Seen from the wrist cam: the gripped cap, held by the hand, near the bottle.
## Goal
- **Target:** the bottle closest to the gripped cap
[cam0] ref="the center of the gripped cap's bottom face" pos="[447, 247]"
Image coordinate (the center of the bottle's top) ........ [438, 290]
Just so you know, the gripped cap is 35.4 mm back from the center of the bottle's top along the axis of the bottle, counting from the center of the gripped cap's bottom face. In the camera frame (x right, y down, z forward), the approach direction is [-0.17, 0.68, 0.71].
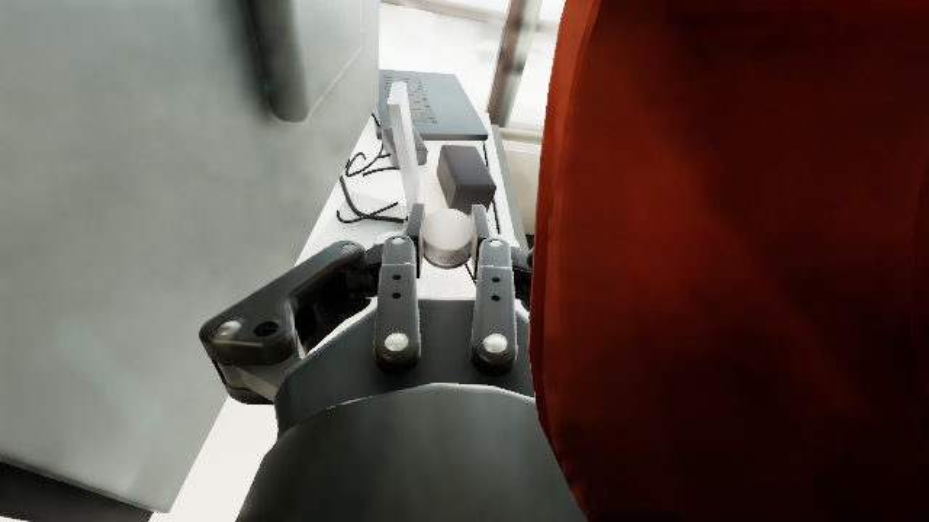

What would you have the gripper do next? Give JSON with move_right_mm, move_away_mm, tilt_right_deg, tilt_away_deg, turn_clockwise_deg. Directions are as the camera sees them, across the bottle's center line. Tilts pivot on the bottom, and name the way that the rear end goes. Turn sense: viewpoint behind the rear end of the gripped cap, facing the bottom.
{"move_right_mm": 0.1, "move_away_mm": -0.2, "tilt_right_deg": 5, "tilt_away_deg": 13, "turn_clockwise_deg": 0}

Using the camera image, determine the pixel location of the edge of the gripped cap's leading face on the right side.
[473, 251]

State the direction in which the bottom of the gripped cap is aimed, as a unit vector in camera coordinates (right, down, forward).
[-0.06, 0.52, 0.85]

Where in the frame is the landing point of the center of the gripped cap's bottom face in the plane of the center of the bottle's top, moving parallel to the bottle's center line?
[438, 289]
